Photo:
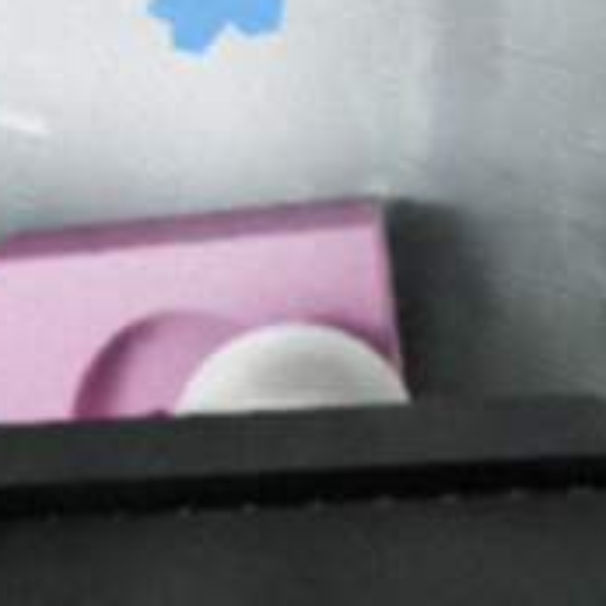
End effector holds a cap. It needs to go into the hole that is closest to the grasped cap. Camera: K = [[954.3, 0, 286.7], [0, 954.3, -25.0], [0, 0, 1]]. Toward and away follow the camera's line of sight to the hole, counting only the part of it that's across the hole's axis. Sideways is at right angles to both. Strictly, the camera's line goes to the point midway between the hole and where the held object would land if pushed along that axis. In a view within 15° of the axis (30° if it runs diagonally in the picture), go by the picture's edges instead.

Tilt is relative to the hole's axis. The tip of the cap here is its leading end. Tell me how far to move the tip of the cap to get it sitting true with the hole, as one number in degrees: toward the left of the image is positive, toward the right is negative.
-10°
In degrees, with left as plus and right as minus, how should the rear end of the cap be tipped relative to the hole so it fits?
+10°
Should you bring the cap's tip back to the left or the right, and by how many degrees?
The right, 10°
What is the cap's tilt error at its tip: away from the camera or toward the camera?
The tip is off by 5° toward the camera.
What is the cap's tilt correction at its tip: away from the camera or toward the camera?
The tip needs 5° away from the camera.
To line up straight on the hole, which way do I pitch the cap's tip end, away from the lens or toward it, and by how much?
Away from the lens, 5°
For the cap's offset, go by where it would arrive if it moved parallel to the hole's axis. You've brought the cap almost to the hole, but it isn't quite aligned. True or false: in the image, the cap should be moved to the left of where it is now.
True
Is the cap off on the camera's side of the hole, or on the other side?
the camera's side
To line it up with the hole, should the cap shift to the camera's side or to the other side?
the other side
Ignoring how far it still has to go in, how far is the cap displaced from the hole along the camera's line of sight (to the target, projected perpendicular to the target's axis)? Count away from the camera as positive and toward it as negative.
-8.6 mm
